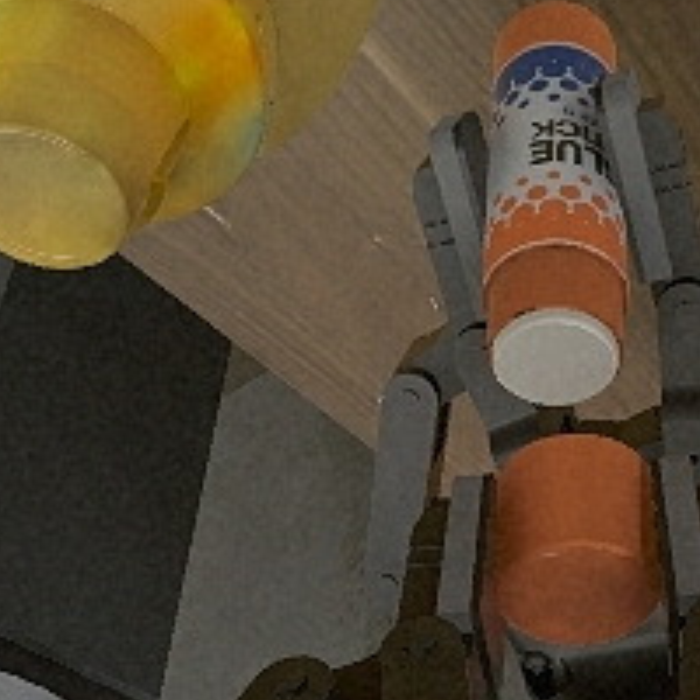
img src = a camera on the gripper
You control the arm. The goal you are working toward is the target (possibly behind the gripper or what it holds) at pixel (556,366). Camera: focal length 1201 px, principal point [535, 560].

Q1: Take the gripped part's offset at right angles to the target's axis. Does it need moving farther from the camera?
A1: No.
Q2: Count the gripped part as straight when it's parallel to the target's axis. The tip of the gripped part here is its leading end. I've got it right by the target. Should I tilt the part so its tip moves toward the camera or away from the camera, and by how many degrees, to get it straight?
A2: Tip toward the camera, 4°
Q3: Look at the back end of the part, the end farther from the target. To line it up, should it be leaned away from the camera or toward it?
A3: Away
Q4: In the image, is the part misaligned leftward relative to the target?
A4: No
